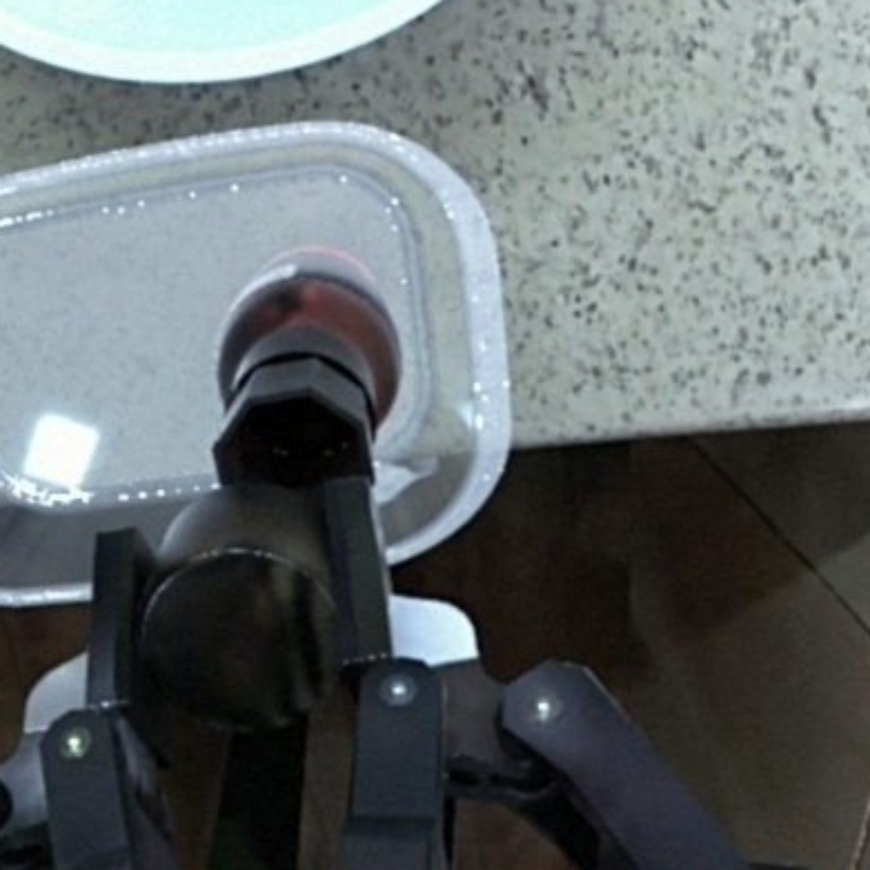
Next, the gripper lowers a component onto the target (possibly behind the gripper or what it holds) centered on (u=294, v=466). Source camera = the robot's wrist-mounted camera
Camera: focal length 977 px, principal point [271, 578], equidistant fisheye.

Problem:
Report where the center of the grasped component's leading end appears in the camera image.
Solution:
[254, 571]
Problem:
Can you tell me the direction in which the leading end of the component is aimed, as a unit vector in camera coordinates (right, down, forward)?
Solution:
[0.06, -0.46, 0.89]
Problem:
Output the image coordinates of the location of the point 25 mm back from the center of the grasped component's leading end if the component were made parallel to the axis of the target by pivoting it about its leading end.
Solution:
[240, 641]
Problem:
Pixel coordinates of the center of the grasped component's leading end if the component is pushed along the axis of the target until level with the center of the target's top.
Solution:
[257, 560]
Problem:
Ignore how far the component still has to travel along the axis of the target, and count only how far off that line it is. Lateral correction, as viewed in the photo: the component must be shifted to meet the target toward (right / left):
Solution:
Right
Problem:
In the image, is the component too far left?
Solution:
Yes
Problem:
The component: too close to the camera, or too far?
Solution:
Too far
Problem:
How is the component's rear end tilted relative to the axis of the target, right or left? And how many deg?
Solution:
right, 1 degree
